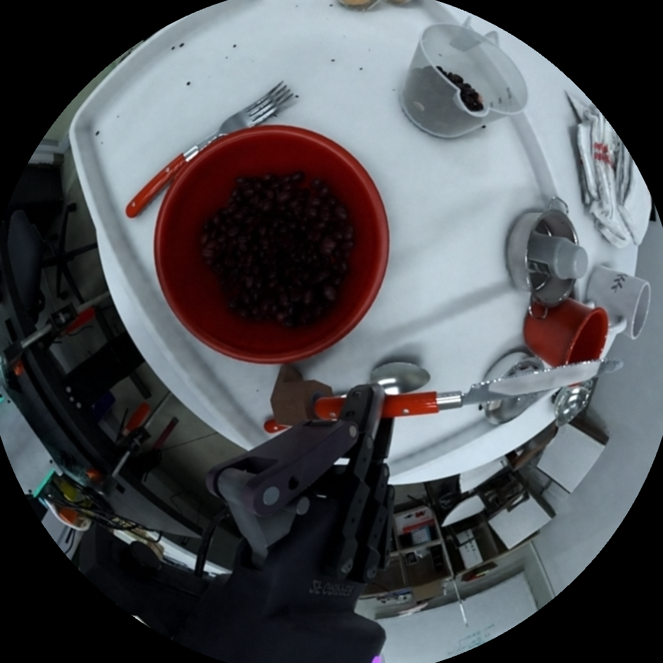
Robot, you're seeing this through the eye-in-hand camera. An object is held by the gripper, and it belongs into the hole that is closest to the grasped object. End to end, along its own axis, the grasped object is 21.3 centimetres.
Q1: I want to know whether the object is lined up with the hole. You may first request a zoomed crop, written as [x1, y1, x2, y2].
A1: [230, 340, 390, 500]
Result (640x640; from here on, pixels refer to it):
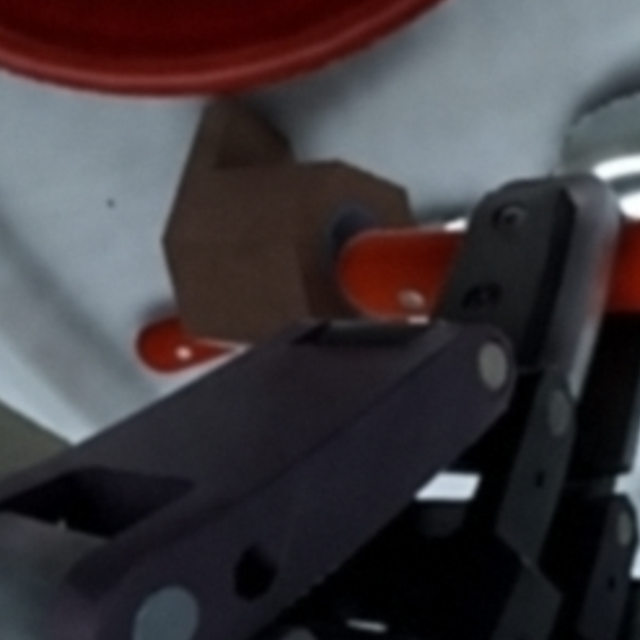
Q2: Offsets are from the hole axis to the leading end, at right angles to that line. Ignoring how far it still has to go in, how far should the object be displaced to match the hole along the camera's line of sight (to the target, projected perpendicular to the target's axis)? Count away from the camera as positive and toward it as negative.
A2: +9 mm
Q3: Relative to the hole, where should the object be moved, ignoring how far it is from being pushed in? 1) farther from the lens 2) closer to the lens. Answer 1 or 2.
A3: 1
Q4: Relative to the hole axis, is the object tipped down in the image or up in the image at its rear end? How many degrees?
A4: 0 degrees
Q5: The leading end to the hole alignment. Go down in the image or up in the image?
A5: Up
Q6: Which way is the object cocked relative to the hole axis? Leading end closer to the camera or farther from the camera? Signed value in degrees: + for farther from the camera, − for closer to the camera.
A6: -4
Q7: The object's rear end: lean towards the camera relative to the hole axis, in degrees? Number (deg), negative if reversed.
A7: -4
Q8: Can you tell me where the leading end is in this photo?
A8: (346, 275)
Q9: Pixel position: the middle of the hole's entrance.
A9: (365, 264)
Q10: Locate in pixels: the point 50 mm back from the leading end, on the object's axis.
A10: (603, 267)
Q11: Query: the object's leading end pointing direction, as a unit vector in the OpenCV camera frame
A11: [-0.84, 0.18, 0.51]
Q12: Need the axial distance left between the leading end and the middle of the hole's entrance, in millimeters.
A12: 3 mm
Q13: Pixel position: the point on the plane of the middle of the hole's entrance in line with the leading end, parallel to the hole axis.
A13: (335, 275)
